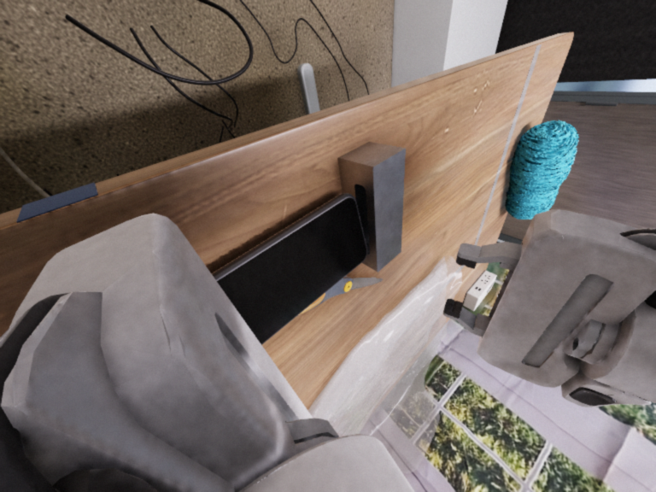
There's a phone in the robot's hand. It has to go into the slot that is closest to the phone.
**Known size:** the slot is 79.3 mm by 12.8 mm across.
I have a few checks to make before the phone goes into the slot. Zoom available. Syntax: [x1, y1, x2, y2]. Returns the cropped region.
[220, 140, 410, 330]
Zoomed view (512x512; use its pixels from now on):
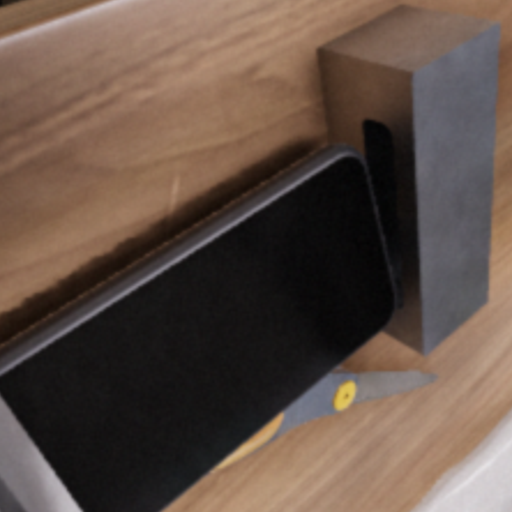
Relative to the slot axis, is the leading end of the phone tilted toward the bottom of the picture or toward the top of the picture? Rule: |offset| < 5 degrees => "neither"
neither
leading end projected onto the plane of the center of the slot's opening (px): (380, 226)
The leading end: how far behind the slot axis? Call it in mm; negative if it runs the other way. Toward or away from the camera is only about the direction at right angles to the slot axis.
3.3
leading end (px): (376, 229)
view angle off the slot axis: 55 degrees
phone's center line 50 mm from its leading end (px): (272, 305)
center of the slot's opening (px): (384, 223)
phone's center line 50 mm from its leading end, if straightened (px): (272, 304)
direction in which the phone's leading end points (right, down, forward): [0.74, -0.53, 0.42]
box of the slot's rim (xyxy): [362, 119, 403, 307]
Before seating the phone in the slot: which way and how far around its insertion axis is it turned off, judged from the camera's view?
counterclockwise 9°
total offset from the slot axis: 3.3 mm
